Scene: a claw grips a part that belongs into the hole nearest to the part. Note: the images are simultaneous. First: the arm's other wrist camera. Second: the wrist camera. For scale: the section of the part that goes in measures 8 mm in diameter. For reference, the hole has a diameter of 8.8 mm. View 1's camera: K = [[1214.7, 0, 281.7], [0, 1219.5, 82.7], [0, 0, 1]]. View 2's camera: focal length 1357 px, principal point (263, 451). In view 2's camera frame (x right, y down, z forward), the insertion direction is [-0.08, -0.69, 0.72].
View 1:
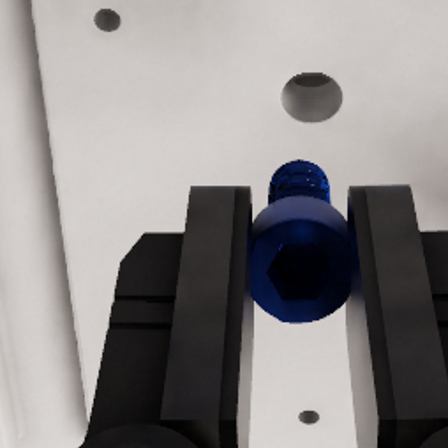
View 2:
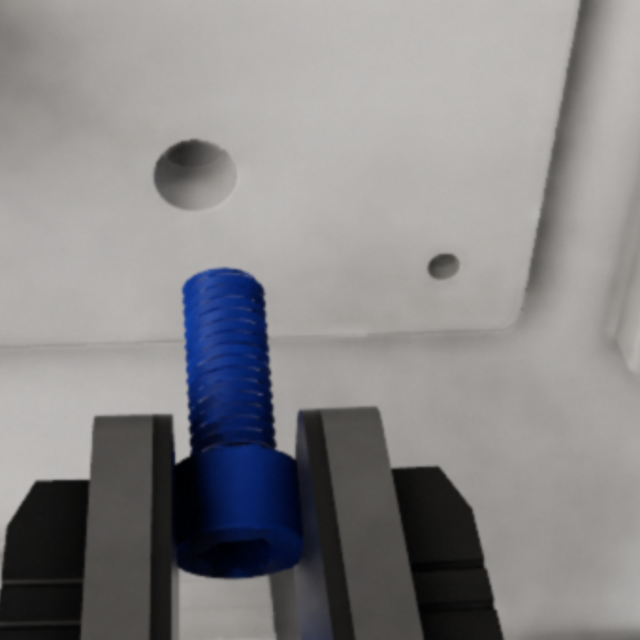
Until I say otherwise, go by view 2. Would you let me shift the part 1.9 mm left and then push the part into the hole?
Not yet. Swing the part's rear end 20° towards the camera, pivoting on its leading end. Then make that move, and slide it straight in.

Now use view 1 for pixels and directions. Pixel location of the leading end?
(299, 188)

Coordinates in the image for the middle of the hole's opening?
(311, 98)

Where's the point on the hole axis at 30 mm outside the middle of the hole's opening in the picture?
(314, 234)

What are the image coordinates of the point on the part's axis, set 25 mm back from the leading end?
(300, 261)

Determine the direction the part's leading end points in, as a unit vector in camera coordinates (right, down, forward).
[0.01, -0.25, 0.97]

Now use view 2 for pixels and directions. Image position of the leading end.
(223, 289)

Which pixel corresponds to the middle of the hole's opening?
(195, 177)

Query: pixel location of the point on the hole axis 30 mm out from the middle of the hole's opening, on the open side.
(208, 350)

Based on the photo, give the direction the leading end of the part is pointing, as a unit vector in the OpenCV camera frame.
[-0.07, -0.89, 0.44]

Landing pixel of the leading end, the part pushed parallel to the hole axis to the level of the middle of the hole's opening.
(212, 176)

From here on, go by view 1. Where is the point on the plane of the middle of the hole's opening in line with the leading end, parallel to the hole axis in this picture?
(298, 98)
